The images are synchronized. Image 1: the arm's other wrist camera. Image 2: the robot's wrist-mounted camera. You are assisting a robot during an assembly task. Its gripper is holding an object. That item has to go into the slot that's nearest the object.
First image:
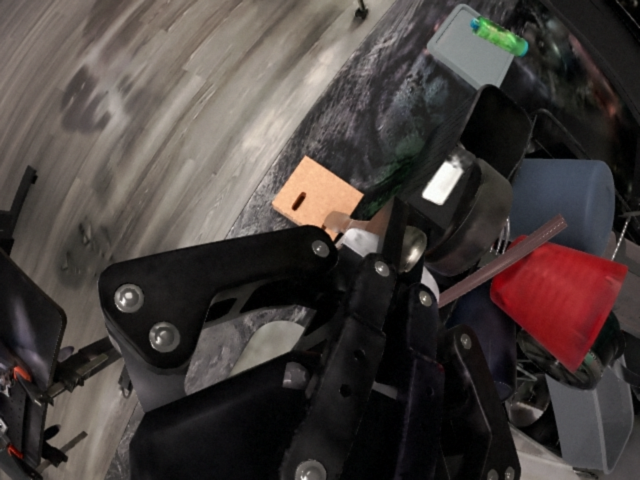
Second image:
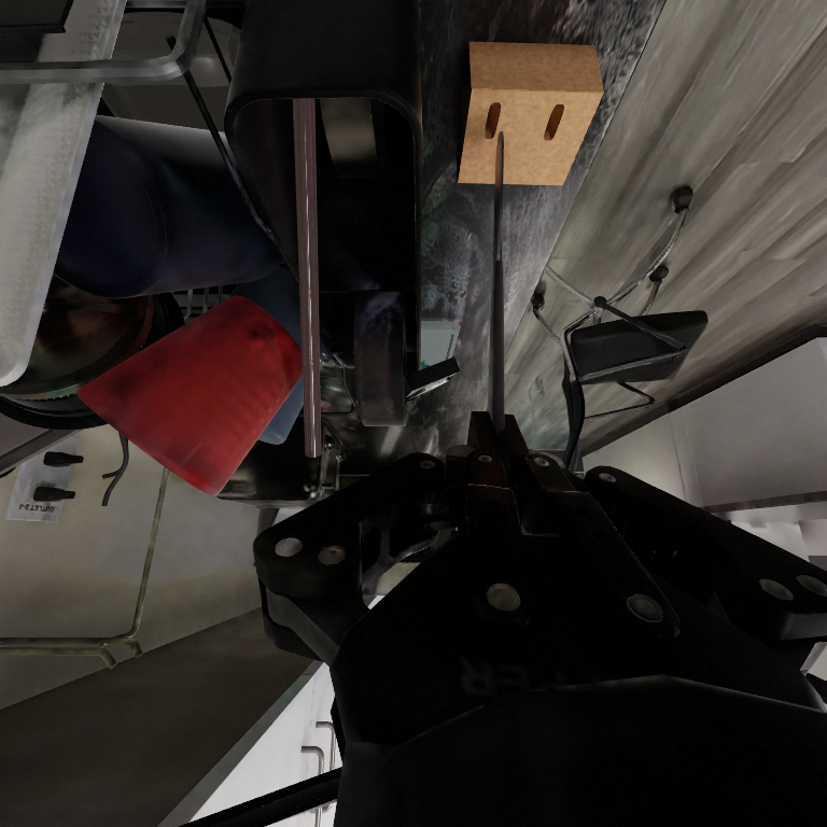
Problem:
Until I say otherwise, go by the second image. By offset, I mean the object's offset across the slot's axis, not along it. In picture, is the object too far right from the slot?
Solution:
Yes
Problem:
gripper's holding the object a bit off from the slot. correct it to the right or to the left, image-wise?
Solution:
to the left
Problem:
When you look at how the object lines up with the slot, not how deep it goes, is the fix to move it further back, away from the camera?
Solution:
No
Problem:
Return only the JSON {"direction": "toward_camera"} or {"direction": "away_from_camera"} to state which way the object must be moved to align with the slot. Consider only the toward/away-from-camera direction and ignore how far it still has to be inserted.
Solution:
{"direction": "toward_camera"}
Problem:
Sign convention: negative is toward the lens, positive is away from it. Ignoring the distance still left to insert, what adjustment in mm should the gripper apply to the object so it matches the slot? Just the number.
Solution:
-2.0
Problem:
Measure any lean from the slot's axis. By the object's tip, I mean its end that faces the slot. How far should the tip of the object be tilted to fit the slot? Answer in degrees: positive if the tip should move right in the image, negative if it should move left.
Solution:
-3°
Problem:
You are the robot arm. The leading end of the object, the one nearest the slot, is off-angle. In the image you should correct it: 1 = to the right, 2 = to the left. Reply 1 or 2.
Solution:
2
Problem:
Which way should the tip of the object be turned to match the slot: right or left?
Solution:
Left
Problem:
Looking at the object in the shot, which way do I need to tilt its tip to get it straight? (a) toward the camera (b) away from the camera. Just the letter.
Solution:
a
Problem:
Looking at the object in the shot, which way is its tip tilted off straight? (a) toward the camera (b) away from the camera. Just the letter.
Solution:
b
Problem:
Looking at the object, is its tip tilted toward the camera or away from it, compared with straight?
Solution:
away
